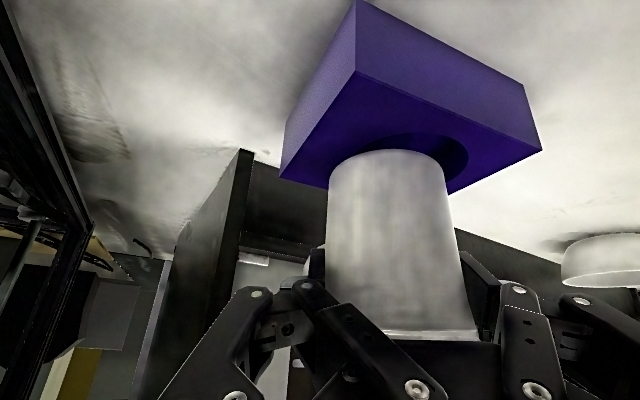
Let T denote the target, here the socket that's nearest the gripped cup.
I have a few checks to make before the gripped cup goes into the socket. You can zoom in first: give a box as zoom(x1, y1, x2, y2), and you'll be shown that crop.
zoom(190, 70, 480, 360)
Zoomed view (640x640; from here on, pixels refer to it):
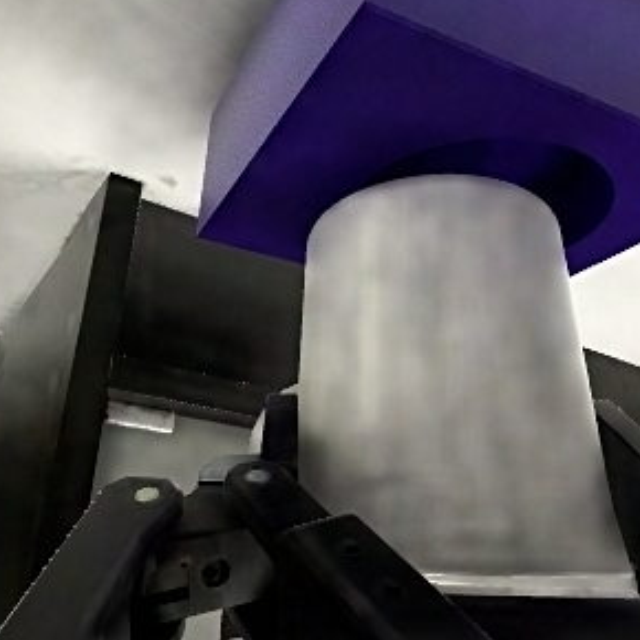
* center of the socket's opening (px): [475, 216]
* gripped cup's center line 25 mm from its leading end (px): [433, 321]
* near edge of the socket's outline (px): [475, 139]
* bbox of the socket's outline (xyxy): [348, 137, 614, 271]
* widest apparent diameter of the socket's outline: 267 px
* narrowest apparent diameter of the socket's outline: 131 px
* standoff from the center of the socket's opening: 3.5 mm
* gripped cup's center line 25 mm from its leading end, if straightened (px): [431, 319]

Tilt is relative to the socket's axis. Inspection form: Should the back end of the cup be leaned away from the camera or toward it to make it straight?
The back end should be leaned 2° toward the camera.

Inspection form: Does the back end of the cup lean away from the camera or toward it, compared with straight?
The back end leans 2° away from the camera.

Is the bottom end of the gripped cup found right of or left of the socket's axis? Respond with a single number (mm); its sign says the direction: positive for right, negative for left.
-12.2

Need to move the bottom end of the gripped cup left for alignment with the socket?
no

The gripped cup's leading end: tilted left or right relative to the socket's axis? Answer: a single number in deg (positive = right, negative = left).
-1
